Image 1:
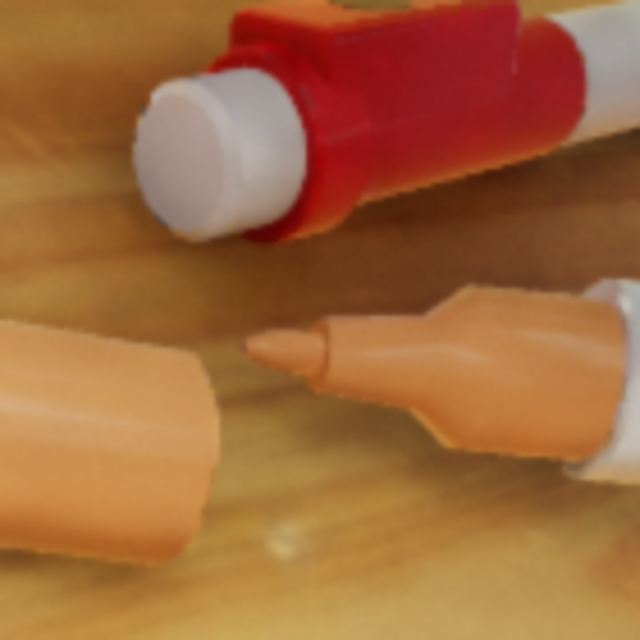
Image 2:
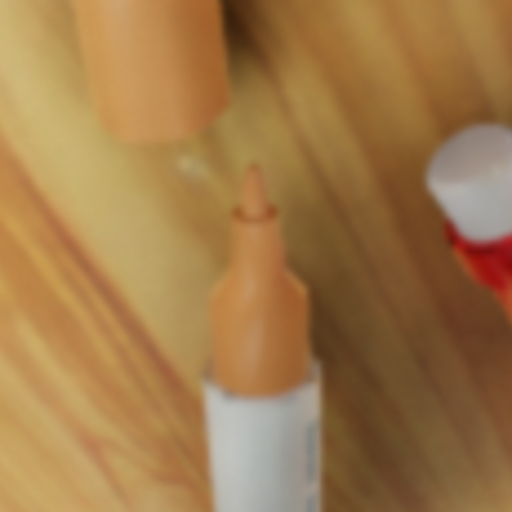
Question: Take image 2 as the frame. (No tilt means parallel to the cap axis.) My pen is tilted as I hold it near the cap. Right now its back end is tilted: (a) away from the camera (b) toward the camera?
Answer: b
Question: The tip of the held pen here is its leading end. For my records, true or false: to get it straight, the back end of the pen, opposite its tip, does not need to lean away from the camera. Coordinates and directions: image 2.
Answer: False
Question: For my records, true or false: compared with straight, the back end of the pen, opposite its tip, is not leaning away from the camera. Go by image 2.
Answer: True
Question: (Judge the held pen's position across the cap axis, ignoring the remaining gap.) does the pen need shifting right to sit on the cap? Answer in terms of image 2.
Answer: no
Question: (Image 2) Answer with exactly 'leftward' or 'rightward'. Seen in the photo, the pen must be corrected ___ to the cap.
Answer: leftward
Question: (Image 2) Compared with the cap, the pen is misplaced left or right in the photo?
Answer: Right
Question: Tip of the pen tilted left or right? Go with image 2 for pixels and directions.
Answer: Right
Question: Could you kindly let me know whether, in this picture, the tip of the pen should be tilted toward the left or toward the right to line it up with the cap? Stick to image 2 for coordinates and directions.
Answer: The tip should be tilted toward the left.
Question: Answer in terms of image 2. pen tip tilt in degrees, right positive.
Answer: 4
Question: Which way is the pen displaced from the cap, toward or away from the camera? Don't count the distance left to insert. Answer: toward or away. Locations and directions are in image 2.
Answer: toward
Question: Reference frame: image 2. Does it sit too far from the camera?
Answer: No.
